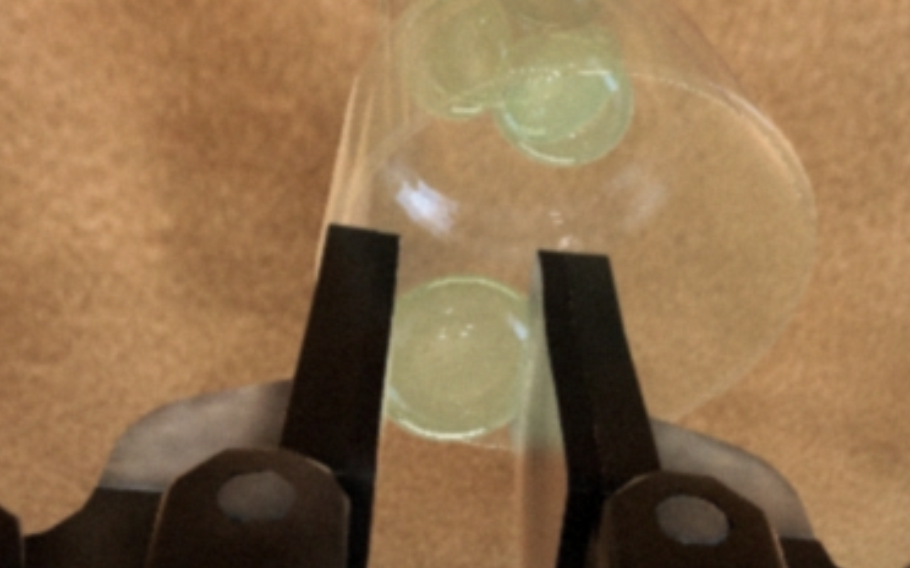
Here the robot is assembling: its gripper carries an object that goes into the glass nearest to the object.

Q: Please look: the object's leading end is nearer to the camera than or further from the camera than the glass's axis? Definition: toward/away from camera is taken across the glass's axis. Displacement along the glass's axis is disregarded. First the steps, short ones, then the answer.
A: Leading end at [455, 341], glass at [572, 281]
Gap along the axis ≈ 3.0 mm
Pushed straight in, it lands at [453, 321]
Its miss has a component of 18.6 px further from the camera
Scale that way ≈ 7.26 px/mm
Offset = 18.6 / 7.26 = 2.6 mm
=> further
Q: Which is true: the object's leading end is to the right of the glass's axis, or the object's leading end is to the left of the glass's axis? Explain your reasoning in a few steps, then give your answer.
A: Leading end at [455, 341], glass at [572, 281]
Gap along the axis ≈ 3.0 mm
Pushed straight in, it lands at [453, 321]
Its miss has a component of 124.0 px to the left
Scale that way ≈ 9.74 px/mm
Offset = 124.0 / 9.74 = 12.7 mm
=> left
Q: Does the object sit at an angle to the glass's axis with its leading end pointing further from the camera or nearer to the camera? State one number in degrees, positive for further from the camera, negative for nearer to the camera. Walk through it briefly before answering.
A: If it were straight, the object would be seen about 43° from end-on
It's seen about 32° from end-on
Its tail end leans 43 - 32 = 11° nearer to the camera, so its leading end points further from the camera
=> +11
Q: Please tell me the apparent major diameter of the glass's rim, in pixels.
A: 476 px
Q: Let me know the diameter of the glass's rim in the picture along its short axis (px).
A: 357 px
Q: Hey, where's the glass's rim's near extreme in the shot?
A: [545, 80]
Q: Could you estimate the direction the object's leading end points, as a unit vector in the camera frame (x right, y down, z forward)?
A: [-0.12, -0.50, 0.86]
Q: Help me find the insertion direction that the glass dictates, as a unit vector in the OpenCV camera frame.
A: [-0.14, -0.65, 0.75]
